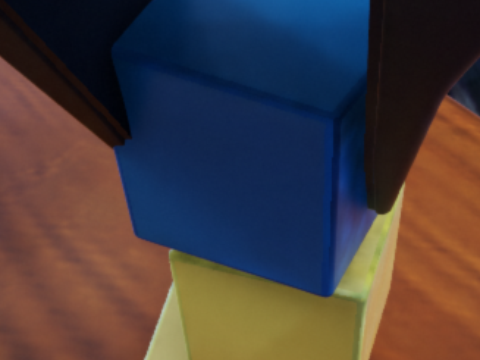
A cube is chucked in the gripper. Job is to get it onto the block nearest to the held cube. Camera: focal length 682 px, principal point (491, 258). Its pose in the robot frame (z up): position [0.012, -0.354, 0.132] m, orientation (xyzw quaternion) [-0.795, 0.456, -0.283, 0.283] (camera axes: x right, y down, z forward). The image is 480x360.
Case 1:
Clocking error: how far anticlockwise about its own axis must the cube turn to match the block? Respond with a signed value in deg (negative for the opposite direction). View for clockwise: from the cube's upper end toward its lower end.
8
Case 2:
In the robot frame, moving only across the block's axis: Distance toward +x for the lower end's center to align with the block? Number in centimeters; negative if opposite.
0.37
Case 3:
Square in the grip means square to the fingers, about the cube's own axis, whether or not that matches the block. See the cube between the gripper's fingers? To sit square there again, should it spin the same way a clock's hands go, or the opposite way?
It should spin the opposite way to a clock's hands, by 12°.
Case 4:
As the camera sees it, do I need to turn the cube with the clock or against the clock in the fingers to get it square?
against
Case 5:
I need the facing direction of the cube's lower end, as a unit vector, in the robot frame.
[0.02, 0.00, -1.00]
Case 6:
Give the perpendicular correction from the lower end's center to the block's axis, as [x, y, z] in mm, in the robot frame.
[3.7, -0.6, 0.0]
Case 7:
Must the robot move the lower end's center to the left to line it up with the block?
no
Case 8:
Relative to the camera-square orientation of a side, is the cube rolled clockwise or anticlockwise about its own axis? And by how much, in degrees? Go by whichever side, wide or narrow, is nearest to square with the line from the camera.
27° clockwise
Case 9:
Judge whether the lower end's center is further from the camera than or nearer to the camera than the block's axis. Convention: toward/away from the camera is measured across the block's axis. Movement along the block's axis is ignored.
nearer
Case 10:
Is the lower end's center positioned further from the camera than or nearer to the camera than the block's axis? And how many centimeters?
0.26 cm nearer
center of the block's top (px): (298, 210)
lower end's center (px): (280, 205)
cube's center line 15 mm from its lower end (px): (277, 122)
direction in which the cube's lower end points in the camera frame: [-0.19, 0.70, 0.69]
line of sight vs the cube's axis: 48°
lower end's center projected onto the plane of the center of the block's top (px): (280, 220)
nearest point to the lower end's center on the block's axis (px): (298, 194)
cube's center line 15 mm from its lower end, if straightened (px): (278, 121)
